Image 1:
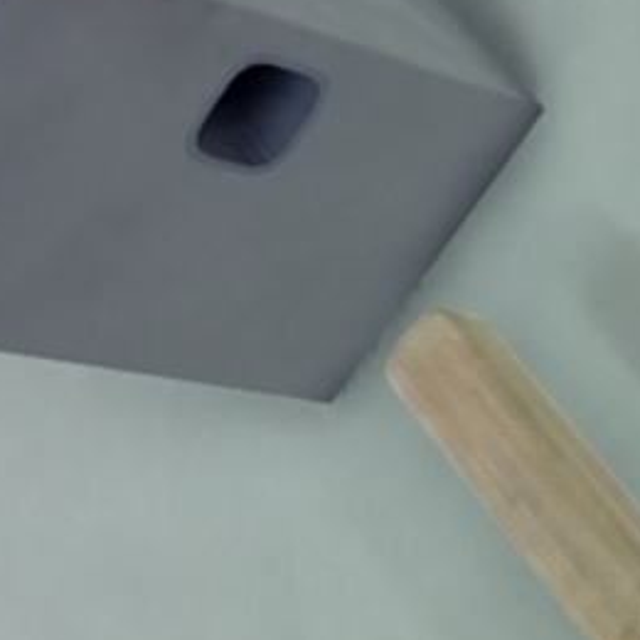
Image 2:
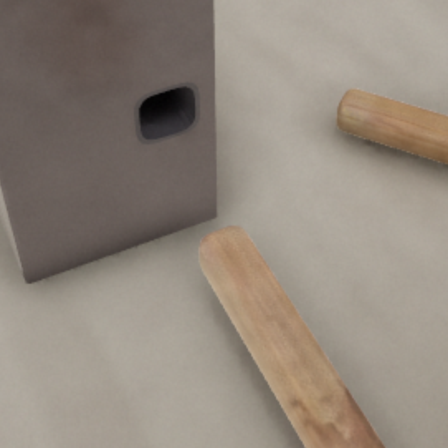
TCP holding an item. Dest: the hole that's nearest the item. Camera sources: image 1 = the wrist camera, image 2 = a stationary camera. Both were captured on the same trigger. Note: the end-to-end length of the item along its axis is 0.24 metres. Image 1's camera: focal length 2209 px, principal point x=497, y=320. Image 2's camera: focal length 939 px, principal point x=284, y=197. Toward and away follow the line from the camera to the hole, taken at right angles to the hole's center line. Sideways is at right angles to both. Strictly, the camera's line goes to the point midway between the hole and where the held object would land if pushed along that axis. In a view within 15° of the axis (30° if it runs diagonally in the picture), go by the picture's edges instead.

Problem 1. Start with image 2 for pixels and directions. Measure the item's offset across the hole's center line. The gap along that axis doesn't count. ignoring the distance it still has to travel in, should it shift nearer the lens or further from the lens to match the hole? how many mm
nearer the lens, 3.2 mm
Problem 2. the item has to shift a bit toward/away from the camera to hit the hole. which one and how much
toward, 3.2 mm
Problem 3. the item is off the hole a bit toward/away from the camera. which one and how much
away, 3.2 mm
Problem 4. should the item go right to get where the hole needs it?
yes
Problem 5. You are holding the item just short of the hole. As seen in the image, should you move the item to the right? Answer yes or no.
Yes
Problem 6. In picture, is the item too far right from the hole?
No
